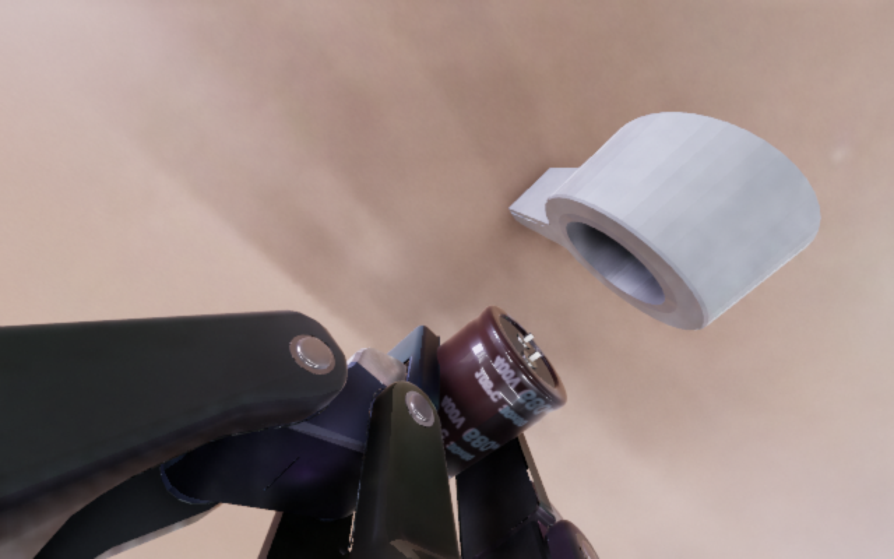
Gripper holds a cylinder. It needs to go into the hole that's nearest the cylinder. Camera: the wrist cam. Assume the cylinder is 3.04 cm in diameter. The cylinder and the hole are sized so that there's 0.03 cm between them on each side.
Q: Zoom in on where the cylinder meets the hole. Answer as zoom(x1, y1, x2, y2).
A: zoom(390, 99, 850, 559)
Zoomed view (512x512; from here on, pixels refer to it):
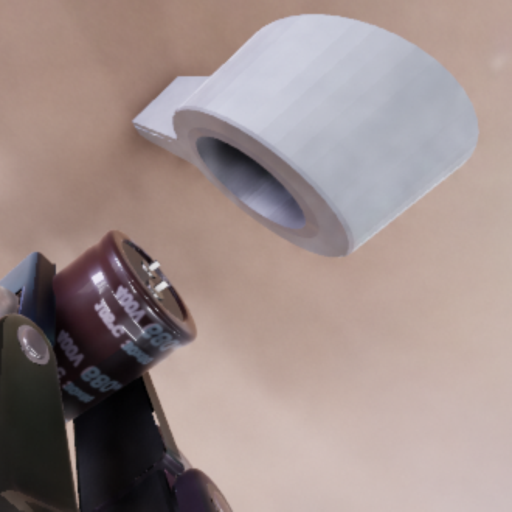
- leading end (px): (162, 271)
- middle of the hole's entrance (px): (244, 182)
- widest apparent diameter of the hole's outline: 138 px
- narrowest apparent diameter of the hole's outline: 40 px
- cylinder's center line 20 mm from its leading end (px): (99, 318)
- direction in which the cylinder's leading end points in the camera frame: [0.71, -0.65, -0.27]
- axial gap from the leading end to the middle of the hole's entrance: 29.3 mm
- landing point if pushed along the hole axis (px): (262, 184)
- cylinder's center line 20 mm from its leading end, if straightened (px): (100, 325)
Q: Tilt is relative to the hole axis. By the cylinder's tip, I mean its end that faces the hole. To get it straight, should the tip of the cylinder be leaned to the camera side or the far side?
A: Lean it 7° to the far side.
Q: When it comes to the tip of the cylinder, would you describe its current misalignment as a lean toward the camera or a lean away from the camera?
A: Toward
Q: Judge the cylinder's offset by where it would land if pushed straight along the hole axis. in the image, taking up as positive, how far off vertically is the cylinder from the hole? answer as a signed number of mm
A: -2.9 mm
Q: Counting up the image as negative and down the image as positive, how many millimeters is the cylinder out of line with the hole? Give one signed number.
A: +2.9 mm
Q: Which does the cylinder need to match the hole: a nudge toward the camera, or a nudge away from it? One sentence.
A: It needs a nudge away from the camera.
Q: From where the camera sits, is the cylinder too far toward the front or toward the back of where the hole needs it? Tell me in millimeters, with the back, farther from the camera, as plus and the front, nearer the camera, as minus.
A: -7.1 mm
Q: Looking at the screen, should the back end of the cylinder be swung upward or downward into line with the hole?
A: downward
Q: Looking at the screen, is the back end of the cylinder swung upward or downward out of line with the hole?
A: upward
